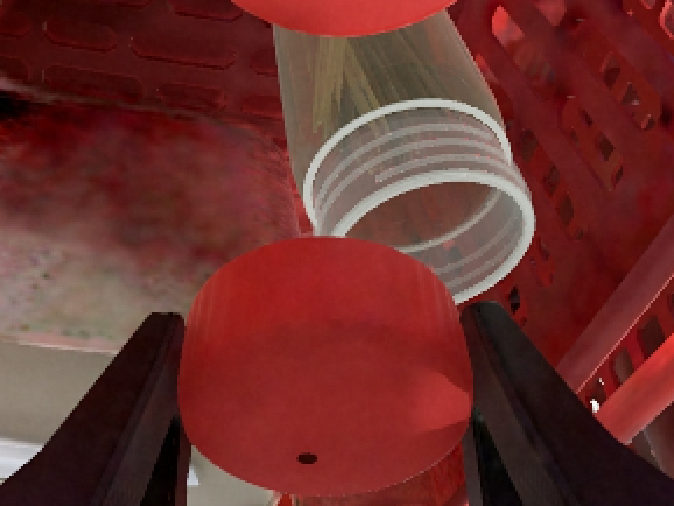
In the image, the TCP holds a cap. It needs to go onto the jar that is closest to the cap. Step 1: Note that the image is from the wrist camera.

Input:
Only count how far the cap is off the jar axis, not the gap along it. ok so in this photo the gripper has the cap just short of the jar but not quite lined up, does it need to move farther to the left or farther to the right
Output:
farther to the right

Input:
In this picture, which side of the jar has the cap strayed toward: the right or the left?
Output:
It has strayed toward the left.

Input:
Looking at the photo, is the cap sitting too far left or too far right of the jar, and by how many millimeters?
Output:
Too far left, 19.8 mm

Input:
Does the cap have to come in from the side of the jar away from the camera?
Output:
Yes

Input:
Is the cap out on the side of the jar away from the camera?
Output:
Yes

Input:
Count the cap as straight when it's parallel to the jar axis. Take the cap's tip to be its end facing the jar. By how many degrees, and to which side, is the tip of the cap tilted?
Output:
4° to the right

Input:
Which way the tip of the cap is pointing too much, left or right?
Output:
It points too much to the right.

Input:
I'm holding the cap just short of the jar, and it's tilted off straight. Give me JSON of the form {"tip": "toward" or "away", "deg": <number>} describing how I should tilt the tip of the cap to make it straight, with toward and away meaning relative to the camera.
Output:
{"tip": "toward", "deg": 14}

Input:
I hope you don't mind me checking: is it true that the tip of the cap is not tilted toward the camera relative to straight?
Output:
Yes

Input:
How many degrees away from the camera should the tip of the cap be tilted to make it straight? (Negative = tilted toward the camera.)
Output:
-14°
